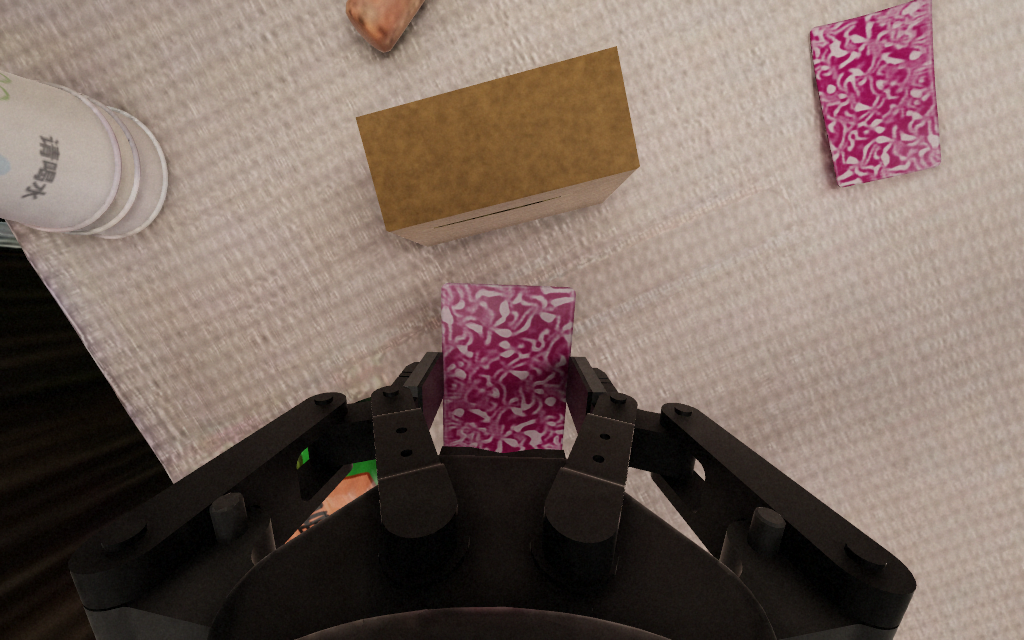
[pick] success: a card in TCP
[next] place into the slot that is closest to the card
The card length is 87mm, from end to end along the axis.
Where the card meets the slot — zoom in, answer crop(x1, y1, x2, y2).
crop(300, 120, 690, 510)
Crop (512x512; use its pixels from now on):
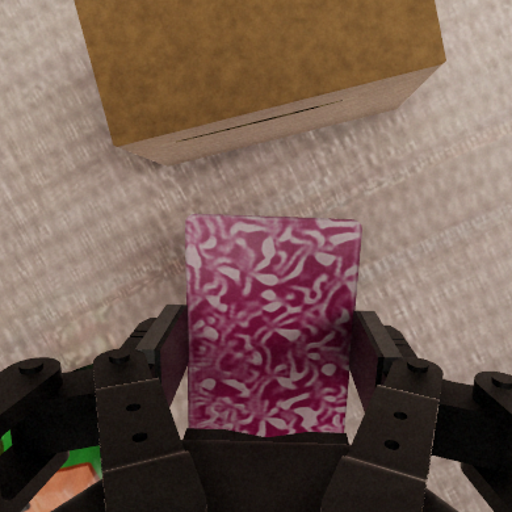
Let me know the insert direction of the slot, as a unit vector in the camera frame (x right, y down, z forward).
[-0.23, -0.97, -0.10]
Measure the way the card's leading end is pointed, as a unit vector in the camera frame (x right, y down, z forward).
[0.04, -0.96, -0.26]
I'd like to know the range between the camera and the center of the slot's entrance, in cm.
16.0 cm
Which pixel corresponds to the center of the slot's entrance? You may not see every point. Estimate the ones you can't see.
[258, 121]
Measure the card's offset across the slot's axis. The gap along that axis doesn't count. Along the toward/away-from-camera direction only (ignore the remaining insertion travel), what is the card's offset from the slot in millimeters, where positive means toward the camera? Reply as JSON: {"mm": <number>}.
{"mm": 13}
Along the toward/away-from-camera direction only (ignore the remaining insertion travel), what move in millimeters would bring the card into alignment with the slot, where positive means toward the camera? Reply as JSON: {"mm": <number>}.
{"mm": -13}
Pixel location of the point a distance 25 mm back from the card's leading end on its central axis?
[271, 290]
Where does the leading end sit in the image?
[274, 216]
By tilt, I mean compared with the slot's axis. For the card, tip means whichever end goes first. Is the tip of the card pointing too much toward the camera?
Yes
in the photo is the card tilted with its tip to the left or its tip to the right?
right
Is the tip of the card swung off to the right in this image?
Yes.
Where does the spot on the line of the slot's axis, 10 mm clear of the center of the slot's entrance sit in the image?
[265, 150]
